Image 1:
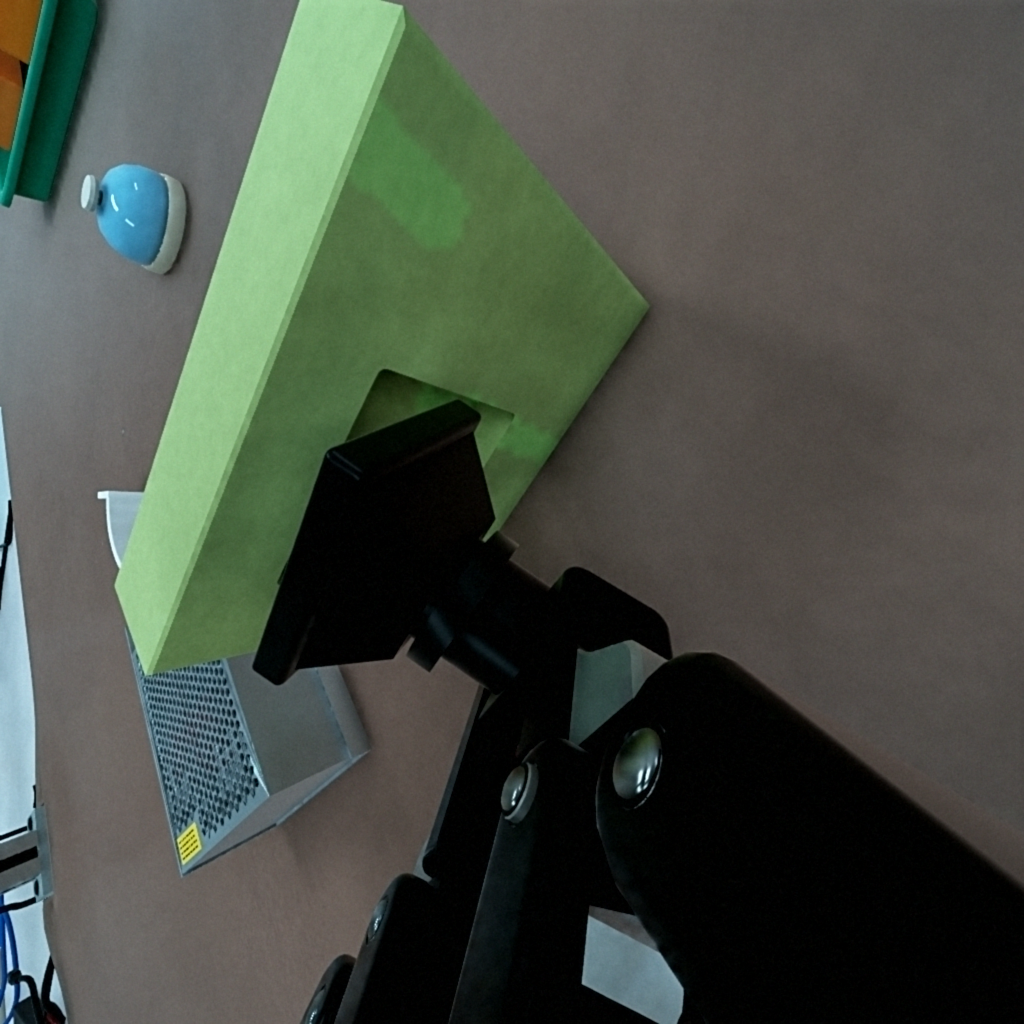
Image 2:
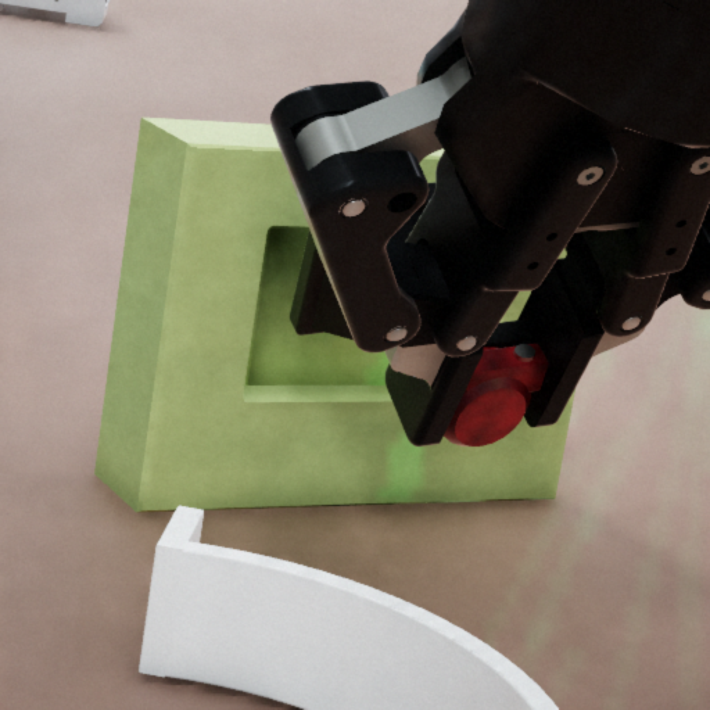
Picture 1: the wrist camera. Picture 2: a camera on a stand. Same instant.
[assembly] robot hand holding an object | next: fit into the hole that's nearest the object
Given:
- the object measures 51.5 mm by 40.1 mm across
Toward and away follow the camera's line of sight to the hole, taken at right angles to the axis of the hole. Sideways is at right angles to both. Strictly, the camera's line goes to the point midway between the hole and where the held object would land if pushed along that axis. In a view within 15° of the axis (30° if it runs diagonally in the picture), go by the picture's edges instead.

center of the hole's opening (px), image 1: (405, 493)
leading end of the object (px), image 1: (357, 525)
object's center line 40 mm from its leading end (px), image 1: (527, 648)
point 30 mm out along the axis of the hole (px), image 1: (478, 578)
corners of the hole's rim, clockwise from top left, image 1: (380, 366), (516, 414), (419, 569), (274, 586)
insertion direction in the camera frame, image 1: [-0.63, -0.63, 0.45]
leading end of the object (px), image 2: (399, 245)
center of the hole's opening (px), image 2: (355, 316)
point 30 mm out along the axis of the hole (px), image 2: (415, 352)
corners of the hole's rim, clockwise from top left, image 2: (268, 225), (466, 232), (438, 401), (242, 402)
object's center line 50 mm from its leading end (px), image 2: (480, 389)
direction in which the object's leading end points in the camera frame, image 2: [-0.36, -0.68, 0.63]
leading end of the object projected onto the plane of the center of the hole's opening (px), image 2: (372, 230)
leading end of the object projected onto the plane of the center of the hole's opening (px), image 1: (326, 483)

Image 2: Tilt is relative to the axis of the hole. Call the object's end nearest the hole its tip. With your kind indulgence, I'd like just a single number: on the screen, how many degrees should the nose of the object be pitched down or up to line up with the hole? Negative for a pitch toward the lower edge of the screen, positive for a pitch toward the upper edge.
-23°

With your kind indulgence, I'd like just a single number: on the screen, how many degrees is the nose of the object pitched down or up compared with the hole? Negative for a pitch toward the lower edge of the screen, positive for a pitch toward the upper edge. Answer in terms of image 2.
+23°

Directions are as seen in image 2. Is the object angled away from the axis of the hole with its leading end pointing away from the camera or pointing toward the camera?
toward

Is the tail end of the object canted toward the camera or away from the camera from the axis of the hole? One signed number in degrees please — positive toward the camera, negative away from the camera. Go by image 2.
-11

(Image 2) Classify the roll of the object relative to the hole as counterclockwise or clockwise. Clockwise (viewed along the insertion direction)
counterclockwise

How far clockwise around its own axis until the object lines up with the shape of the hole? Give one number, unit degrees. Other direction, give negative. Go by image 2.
10

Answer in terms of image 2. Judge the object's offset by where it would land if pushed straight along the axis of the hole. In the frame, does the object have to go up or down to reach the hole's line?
It has to go down in the frame.

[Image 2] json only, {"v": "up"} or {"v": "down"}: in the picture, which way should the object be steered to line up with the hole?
{"v": "down"}

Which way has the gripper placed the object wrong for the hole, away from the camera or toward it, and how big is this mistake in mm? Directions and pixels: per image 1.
Toward the camera, 18 mm.
